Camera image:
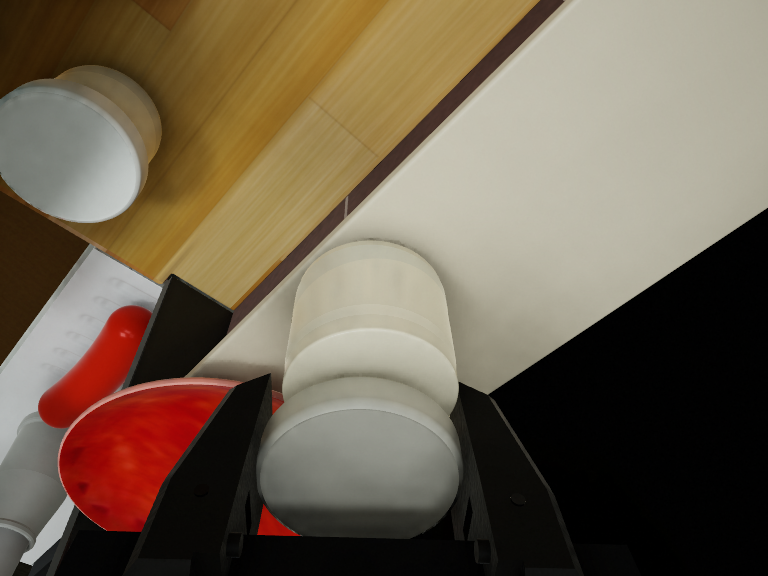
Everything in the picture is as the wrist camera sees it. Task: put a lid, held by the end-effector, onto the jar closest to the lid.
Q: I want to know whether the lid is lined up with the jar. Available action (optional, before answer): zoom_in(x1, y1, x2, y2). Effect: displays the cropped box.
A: zoom_in(180, 216, 540, 576)
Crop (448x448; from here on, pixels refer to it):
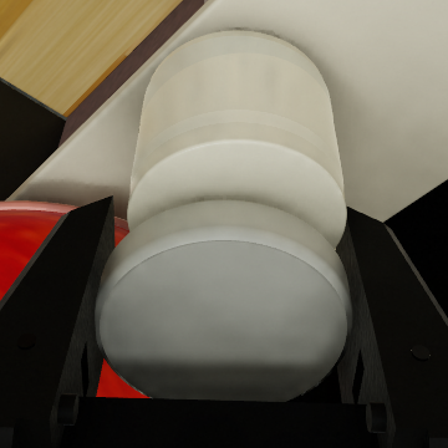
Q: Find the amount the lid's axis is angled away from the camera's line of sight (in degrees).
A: 46
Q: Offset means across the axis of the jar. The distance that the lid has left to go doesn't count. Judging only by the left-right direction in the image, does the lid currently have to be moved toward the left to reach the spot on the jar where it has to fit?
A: No
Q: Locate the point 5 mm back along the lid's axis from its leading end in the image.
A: (224, 317)
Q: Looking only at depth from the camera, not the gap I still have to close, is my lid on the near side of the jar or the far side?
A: It's on the far side.
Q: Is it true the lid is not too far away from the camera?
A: No
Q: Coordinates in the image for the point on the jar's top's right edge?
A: (347, 224)
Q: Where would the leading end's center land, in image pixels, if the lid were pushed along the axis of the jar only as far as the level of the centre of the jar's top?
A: (225, 269)
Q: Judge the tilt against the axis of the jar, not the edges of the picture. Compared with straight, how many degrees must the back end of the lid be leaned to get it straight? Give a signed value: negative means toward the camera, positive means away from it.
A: +8°
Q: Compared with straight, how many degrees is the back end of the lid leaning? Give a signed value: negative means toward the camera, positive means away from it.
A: -8°
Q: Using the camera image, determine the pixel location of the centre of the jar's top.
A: (237, 223)
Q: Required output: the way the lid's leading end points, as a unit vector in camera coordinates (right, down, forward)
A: [-0.02, -0.49, 0.87]
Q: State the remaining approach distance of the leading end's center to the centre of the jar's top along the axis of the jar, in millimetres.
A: 6.0 mm
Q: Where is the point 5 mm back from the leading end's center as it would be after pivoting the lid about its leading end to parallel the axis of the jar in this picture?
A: (224, 319)
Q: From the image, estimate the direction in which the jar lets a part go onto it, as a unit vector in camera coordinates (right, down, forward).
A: [-0.02, -0.60, 0.80]
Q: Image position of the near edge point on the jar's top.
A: (238, 140)
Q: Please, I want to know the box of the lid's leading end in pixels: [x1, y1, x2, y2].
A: [100, 198, 347, 378]
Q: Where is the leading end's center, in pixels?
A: (224, 295)
